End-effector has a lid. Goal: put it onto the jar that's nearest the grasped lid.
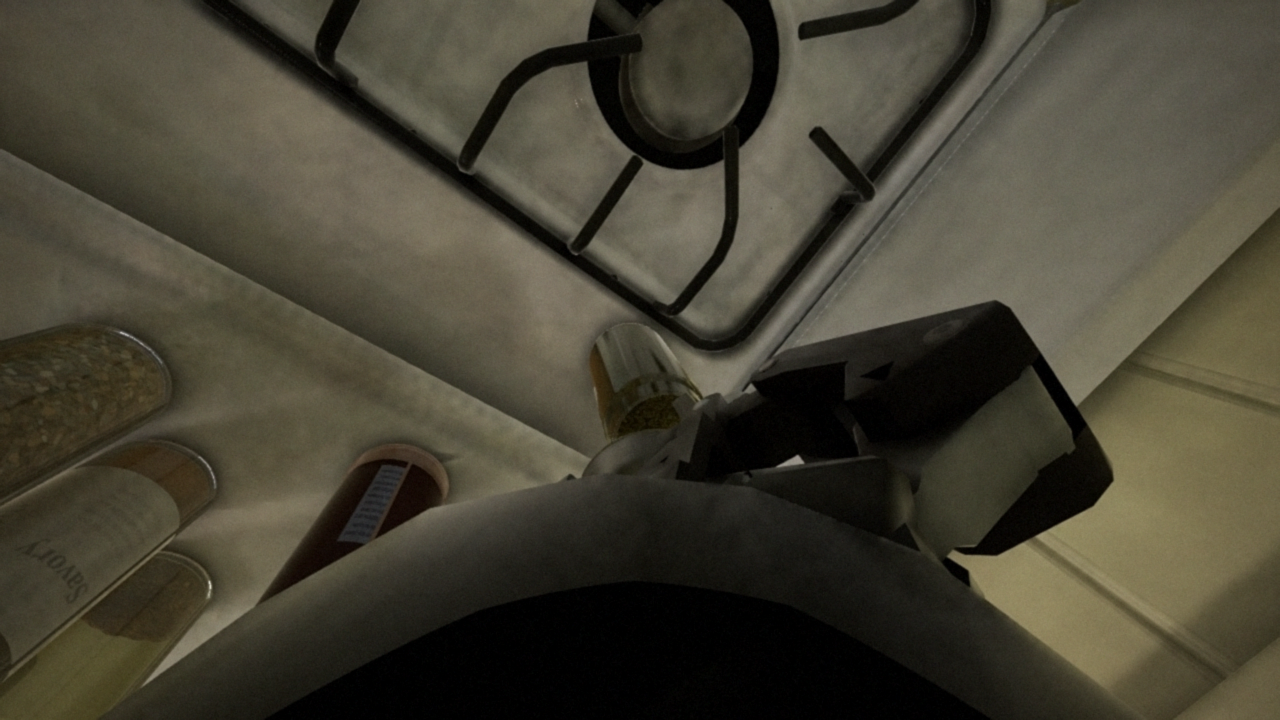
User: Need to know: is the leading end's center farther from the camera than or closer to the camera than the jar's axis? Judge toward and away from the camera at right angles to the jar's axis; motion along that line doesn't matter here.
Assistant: Closer
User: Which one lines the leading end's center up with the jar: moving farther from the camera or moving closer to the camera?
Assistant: Farther
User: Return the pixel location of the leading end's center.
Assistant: (648, 488)
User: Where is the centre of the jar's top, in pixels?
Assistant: (663, 437)
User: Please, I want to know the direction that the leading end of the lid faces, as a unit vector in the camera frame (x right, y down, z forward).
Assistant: [-0.18, -0.37, 0.91]
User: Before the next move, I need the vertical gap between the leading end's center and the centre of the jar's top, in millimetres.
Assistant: 30.8
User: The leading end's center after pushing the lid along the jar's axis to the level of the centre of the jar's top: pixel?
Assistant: (633, 439)
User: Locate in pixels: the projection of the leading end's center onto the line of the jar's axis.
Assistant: (684, 485)
